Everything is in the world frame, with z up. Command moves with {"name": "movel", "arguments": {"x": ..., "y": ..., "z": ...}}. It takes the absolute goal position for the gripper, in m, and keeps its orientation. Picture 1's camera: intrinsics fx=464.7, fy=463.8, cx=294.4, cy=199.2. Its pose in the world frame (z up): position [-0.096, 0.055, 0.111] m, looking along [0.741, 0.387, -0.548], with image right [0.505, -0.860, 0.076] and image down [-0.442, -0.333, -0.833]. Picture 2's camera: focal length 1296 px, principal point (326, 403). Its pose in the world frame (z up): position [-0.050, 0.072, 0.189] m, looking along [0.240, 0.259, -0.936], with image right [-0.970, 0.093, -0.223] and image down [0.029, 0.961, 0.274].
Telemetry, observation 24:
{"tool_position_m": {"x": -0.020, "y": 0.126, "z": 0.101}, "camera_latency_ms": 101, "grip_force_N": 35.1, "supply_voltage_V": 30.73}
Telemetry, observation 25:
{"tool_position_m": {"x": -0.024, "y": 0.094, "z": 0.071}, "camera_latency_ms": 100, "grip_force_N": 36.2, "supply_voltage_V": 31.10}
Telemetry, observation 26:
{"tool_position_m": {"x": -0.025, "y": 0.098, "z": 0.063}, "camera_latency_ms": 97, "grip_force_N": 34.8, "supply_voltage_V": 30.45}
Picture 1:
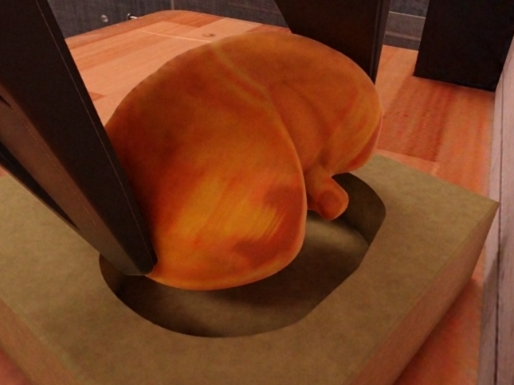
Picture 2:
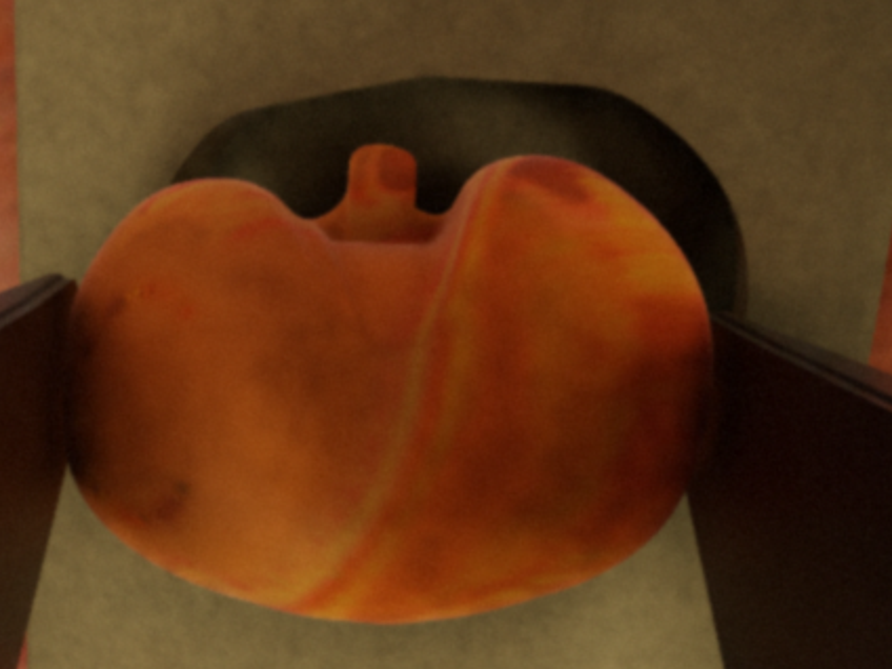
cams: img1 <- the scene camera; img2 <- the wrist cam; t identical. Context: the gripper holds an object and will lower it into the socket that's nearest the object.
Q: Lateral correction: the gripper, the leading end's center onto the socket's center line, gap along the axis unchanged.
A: {"name": "movel", "arguments": {"x": -0.029, "y": 0.093, "z": 0.063}}
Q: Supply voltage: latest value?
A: 30.45 V
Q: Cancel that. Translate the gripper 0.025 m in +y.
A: {"name": "movel", "arguments": {"x": -0.025, "y": 0.123, "z": 0.063}}
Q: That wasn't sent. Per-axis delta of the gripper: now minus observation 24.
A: {"x": -0.005, "y": -0.028, "z": -0.038}
